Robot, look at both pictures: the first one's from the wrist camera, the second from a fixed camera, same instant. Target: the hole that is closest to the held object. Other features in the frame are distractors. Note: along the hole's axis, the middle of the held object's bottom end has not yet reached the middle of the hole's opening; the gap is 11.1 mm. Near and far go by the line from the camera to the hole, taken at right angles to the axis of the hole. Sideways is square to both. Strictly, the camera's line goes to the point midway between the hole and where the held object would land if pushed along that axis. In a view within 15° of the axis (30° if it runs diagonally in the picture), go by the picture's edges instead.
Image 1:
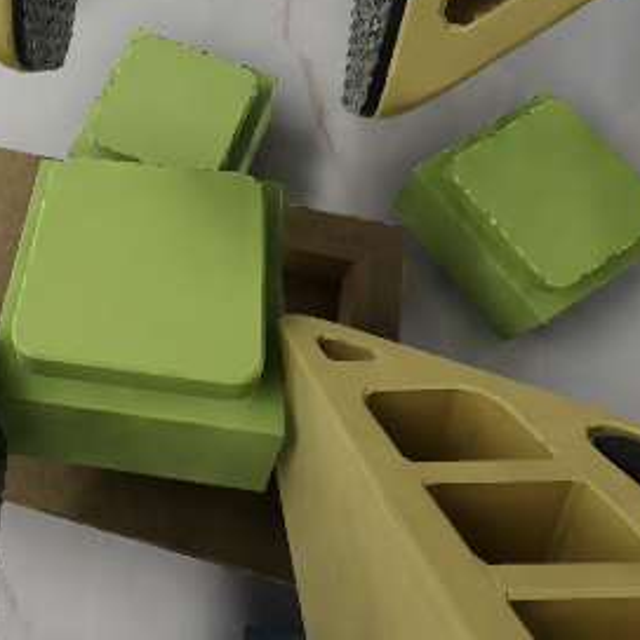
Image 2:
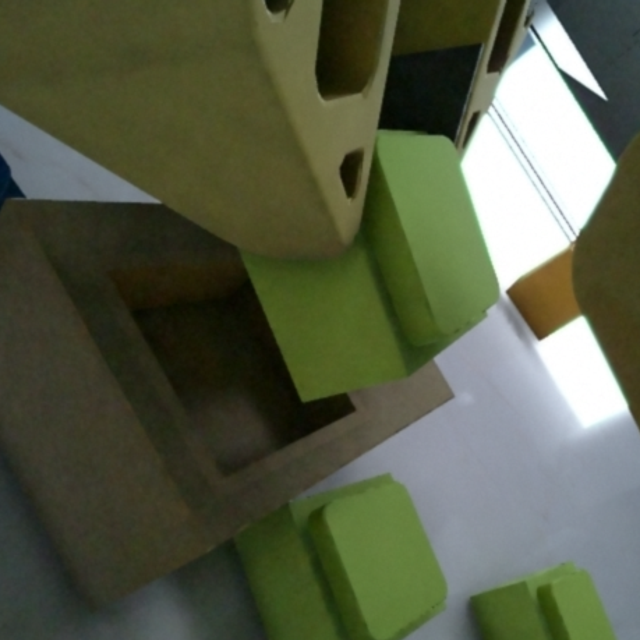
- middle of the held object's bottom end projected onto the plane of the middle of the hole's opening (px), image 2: (282, 314)
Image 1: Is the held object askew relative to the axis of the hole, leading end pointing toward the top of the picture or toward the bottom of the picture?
down
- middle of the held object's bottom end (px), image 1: (145, 347)
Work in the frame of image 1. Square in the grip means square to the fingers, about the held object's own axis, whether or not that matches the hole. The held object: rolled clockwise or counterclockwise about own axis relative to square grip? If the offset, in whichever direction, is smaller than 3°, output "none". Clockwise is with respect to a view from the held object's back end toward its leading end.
clockwise
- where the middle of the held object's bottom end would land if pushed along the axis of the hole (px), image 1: (150, 359)
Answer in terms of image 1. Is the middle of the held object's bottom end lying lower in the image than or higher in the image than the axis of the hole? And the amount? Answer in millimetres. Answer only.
2.0 mm lower
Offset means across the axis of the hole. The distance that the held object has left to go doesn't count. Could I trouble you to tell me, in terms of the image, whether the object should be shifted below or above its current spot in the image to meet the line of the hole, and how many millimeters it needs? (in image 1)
Above, 2.0 mm
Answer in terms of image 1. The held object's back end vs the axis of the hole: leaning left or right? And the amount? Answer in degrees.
4° right
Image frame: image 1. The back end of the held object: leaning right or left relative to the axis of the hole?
right
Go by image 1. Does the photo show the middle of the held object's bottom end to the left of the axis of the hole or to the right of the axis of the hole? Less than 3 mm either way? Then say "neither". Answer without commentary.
left
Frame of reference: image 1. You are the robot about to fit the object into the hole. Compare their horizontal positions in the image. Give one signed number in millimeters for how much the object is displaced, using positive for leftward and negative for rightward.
+12.4 mm
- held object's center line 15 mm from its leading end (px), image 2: (396, 249)
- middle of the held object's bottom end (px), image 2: (322, 279)
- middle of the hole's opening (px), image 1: (233, 343)
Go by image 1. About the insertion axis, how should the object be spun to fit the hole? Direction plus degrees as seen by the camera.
CW 7°
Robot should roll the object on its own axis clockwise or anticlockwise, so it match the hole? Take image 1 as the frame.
clockwise
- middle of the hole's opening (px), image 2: (249, 350)
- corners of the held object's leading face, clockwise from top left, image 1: (53, 234), (264, 257), (264, 492), (4, 453)
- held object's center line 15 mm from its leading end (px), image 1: (145, 293)
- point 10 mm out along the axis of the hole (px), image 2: (287, 318)
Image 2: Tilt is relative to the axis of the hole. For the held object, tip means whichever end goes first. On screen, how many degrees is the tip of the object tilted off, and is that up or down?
15°, up
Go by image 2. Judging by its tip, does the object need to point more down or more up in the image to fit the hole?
down
